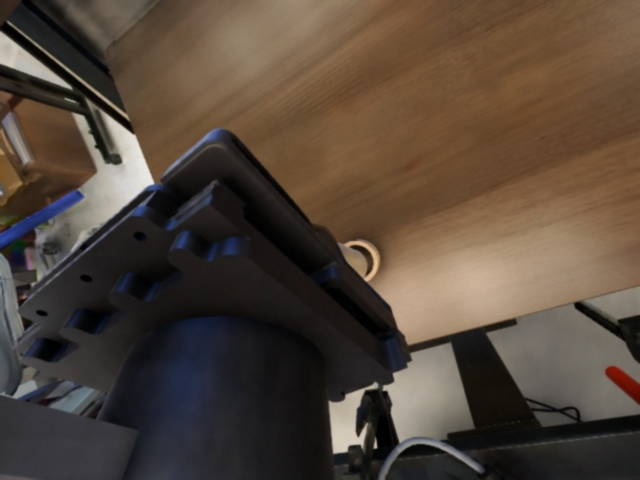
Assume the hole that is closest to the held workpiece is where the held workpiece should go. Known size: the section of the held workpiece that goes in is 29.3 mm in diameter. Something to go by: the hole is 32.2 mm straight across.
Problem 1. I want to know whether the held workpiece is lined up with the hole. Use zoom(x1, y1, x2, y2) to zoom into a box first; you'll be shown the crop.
zoom(310, 220, 410, 320)
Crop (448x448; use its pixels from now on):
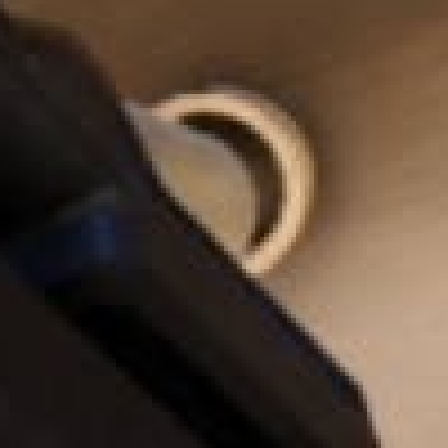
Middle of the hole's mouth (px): (206, 190)
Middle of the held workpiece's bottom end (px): (184, 209)
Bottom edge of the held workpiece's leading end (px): (176, 285)
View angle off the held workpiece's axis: 21°
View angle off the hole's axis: 15°
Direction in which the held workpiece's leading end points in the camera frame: [0.44, 0.17, 0.88]
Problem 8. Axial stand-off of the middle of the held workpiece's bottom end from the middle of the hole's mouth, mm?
Can't tell exactly from this far: roughly 4 to 32 mm. A closer look would help.
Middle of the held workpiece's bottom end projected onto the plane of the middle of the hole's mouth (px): (207, 190)
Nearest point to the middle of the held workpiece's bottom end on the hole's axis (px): (184, 208)
